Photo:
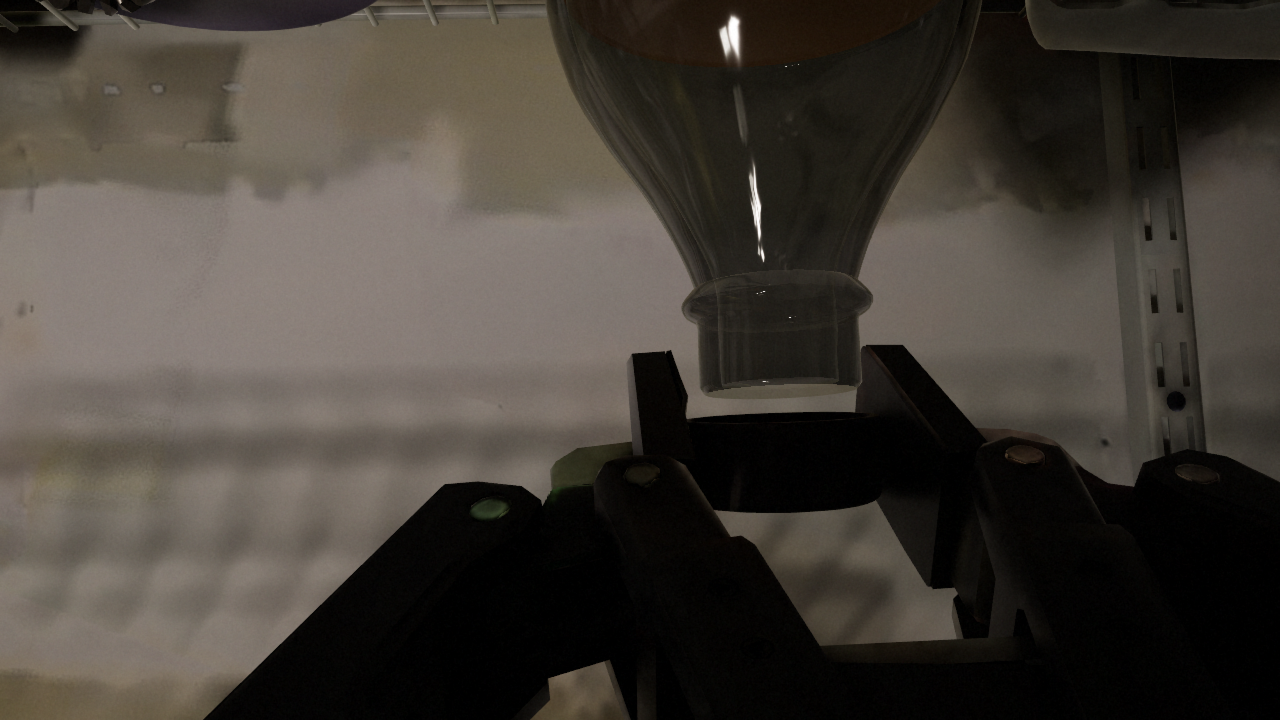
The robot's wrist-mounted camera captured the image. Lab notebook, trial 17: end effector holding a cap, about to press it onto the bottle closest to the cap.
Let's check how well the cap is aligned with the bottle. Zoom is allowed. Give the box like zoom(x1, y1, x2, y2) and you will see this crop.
zoom(660, 320, 950, 610)
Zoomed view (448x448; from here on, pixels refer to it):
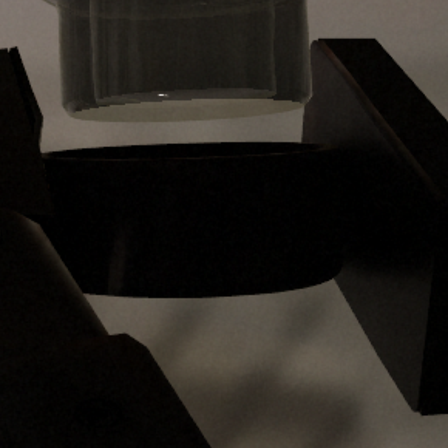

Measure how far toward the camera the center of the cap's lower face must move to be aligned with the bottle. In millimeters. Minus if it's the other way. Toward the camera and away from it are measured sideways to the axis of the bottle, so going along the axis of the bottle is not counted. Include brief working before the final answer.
Leading end at x=184, y=150, bottle at x=184, y=112
Gap along the axis ≈ 3.6 mm
Pushed straight on, it lands at x=183, y=113
Its miss has a component of 0.7 px away from the camera
Scale that way ≈ 0.99 px/mm
Offset = 0.7 / 0.99 = 0.7 mm
Answer: 0.7

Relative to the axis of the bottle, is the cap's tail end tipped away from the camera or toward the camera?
away

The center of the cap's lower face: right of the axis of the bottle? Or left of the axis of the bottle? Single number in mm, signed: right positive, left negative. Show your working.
Leading end at x=184, y=150, bottle at x=184, y=112
Gap along the axis ≈ 3.6 mm
Pushed straight on, it lands at x=183, y=113
Its miss has a component of 0.7 px left
Scale that way ≈ 10.16 px/mm
Offset = 0.7 / 10.16 = 0.1 mm
Answer: -0.1

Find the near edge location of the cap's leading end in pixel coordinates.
x=185, y=158

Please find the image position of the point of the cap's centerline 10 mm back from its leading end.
x=188, y=250

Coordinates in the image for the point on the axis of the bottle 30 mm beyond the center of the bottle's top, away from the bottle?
x=195, y=422

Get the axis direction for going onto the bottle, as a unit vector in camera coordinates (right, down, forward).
[-0.02, -0.99, 0.13]

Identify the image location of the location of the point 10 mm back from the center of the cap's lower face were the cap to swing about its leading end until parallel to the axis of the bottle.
x=188, y=251

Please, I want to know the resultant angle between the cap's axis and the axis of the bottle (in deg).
7°
